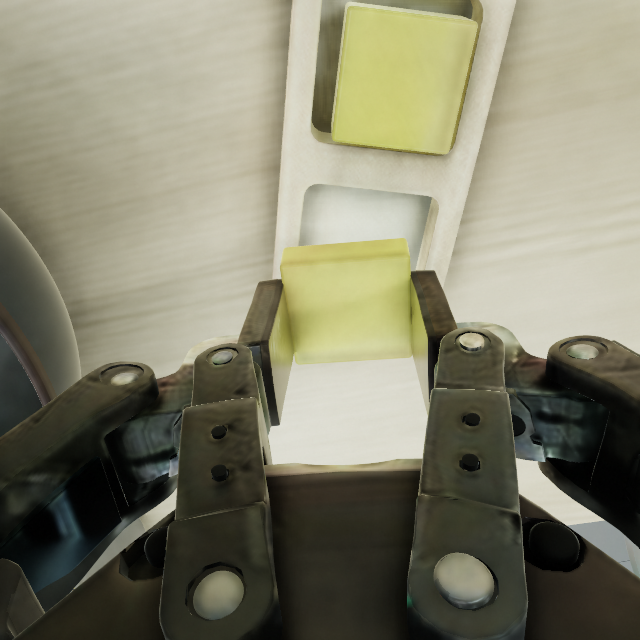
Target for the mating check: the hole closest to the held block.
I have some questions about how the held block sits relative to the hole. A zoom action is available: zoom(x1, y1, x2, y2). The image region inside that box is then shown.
zoom(170, 130, 500, 460)
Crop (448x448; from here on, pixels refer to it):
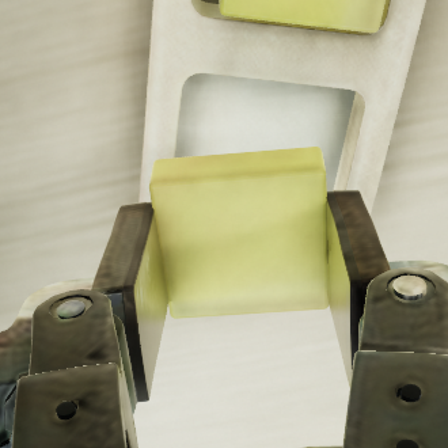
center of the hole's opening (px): (262, 165)
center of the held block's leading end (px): (242, 221)
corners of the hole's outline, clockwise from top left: (182, 70), (369, 91), (332, 249), (166, 232)
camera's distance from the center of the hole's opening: 17.8 cm
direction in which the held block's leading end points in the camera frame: [0.04, -0.56, 0.83]
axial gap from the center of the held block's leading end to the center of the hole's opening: 20.2 mm
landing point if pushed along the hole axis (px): (239, 177)
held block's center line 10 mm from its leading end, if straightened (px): (244, 246)
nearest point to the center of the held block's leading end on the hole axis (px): (267, 208)

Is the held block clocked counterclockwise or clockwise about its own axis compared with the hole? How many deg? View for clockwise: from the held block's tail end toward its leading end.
counterclockwise, 12 degrees

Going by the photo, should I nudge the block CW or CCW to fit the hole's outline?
Nudge it 12° CW.

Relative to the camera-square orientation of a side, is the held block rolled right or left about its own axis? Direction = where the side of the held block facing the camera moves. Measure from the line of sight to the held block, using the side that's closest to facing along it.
left

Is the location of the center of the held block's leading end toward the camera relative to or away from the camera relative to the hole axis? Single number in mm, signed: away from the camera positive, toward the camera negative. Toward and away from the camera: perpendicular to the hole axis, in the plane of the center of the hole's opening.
2.4

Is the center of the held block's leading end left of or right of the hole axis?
left

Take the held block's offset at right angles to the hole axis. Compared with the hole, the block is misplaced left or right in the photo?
Left
